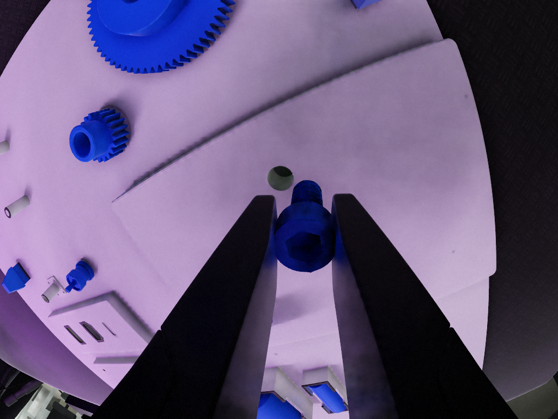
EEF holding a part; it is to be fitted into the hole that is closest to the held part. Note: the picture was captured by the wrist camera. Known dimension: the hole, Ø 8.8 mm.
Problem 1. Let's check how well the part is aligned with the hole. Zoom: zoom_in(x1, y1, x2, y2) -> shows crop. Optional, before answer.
zoom_in(260, 120, 420, 280)
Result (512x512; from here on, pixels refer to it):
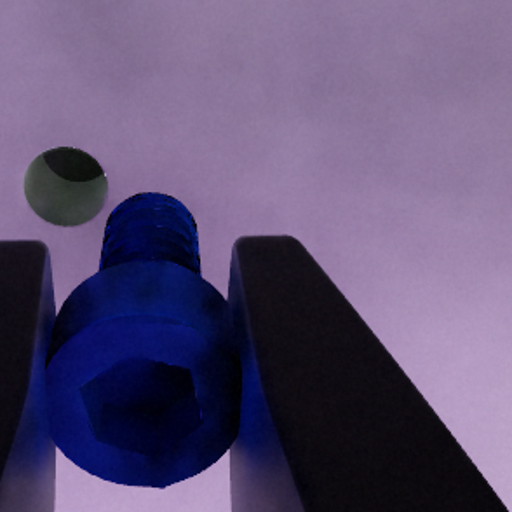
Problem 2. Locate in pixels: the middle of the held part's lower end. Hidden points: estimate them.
(151, 233)
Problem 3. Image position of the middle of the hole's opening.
(65, 187)
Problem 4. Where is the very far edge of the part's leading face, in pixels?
(141, 275)
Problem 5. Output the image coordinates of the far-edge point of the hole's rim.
(59, 225)
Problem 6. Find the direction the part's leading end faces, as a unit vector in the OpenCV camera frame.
[0.12, -0.44, 0.89]
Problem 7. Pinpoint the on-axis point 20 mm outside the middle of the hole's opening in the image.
(40, 267)
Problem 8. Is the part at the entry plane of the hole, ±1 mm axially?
No
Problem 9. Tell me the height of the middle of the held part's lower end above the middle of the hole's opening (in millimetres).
17.1
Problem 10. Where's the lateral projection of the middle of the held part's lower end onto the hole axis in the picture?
(45, 253)
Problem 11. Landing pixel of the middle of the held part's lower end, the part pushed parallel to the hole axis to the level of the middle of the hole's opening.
(154, 170)
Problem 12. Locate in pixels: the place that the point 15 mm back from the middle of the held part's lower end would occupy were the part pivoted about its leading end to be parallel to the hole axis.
(146, 314)
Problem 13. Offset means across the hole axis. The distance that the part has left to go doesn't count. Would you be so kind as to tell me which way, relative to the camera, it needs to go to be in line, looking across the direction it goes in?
Away from the camera
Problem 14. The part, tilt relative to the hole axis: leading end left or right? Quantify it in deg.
0°
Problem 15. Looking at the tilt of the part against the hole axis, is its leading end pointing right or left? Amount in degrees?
0°
